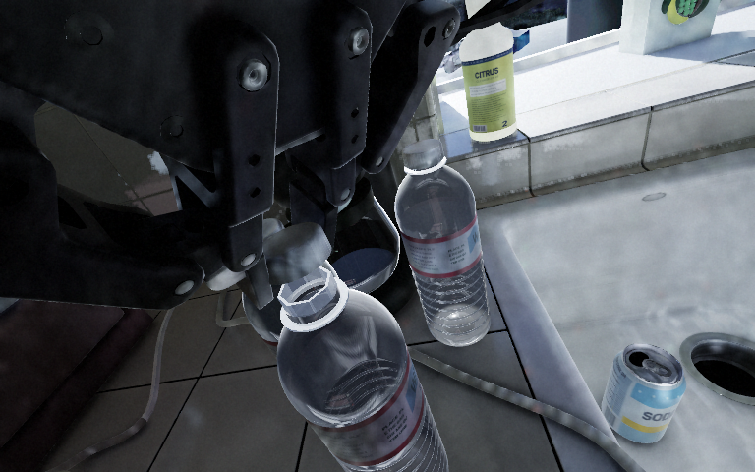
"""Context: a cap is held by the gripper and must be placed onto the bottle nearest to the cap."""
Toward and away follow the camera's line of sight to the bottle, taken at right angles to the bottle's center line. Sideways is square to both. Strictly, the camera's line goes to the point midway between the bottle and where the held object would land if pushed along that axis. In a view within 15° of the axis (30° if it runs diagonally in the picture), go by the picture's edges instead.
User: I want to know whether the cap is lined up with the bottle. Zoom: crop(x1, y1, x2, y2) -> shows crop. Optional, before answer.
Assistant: crop(230, 220, 370, 360)
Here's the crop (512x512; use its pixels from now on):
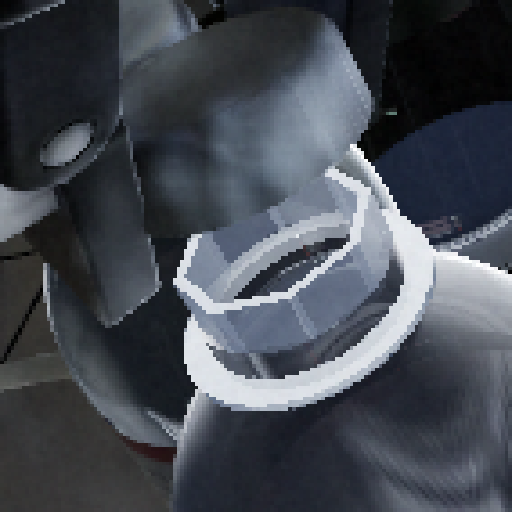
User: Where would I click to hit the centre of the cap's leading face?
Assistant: (250, 153)
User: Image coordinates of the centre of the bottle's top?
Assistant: (272, 234)
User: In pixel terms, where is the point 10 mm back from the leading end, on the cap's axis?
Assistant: (210, 80)
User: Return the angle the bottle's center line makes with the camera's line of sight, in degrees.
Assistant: 56°
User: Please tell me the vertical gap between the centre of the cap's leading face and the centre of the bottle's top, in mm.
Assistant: 11 mm
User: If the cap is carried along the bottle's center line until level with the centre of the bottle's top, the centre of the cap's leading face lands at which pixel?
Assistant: (287, 223)
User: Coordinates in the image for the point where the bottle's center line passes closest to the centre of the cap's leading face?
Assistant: (234, 164)
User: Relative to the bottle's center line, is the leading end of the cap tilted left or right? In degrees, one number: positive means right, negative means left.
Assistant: 0
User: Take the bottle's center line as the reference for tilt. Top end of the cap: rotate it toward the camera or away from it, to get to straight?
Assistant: Toward
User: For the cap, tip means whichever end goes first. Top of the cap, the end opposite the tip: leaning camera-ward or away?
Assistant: Away
